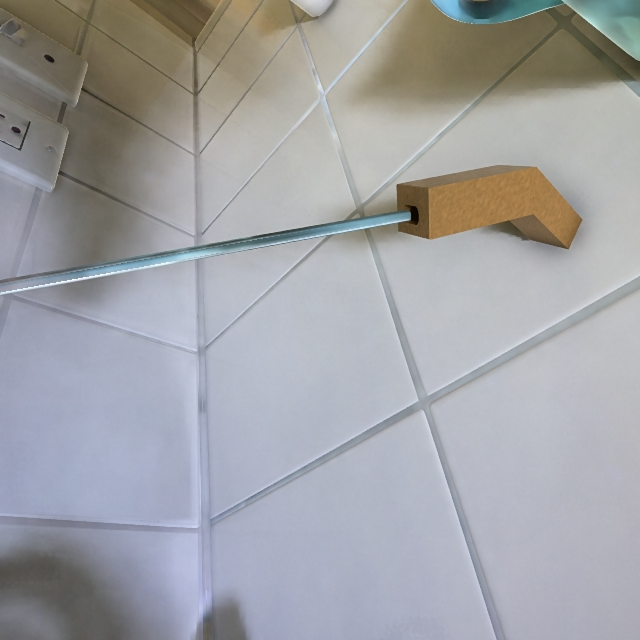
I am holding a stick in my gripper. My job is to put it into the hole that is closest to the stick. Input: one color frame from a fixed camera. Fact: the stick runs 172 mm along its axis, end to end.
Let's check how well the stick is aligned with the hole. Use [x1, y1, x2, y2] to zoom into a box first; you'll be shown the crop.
[310, 140, 460, 290]
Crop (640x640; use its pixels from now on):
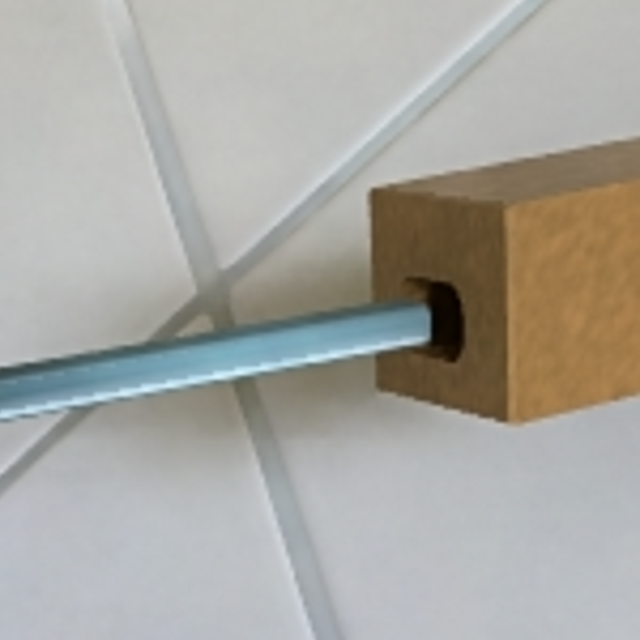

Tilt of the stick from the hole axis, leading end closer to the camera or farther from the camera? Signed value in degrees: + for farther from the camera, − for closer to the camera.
-3.0

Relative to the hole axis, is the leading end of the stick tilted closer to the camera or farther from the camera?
closer

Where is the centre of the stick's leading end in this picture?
[412, 321]

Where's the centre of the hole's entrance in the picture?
[431, 319]

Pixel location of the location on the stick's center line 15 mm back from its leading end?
[204, 358]

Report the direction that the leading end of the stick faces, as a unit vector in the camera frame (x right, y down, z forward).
[0.92, -0.22, 0.33]

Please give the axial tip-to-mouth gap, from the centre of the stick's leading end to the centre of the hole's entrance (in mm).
1.4

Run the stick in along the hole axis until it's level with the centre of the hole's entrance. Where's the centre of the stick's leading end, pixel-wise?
[430, 317]
